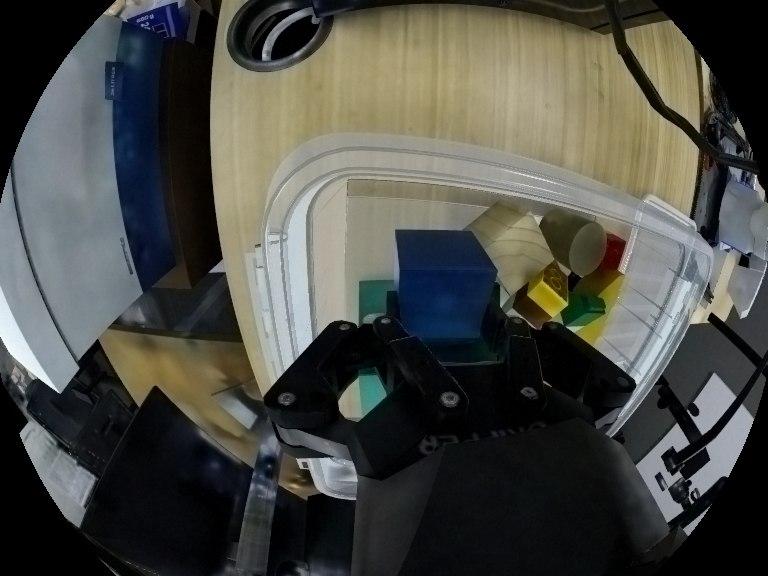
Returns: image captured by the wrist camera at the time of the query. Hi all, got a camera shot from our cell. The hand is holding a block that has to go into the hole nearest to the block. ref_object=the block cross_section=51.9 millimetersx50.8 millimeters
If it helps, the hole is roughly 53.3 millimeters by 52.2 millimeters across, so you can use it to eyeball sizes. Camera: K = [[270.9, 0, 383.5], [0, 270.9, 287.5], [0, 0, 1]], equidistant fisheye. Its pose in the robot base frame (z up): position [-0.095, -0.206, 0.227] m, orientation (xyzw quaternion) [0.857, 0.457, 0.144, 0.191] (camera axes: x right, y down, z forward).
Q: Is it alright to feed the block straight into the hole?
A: Not yet. Tilt the block's tail end 8 degrees to the far side, pivoting on its leading end. Twist it 4 degrees counterclockwise, as seen from its tail end. Then slide it straight in.
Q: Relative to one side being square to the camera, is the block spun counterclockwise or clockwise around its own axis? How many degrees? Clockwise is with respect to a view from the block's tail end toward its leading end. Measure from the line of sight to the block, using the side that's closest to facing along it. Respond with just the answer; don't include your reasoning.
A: counterclockwise, 14 degrees
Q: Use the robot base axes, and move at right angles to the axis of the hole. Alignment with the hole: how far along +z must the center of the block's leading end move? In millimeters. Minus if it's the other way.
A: 0
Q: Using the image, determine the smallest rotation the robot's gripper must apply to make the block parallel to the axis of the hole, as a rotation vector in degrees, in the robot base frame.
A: [-4, -7, -1]
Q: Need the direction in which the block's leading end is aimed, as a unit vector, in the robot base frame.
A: [0.84, -0.52, -0.14]
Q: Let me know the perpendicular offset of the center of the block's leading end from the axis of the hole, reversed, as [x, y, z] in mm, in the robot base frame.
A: [0.0, 0.0, -0.4]
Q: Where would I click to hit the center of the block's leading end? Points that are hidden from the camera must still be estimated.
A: [433, 315]
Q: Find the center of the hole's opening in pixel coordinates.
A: [432, 322]
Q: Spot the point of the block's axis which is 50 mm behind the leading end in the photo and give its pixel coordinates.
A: [441, 250]
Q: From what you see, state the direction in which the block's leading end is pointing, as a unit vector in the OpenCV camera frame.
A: [0.01, 0.81, 0.58]
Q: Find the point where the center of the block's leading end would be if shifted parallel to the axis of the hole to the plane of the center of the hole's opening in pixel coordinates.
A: [432, 322]
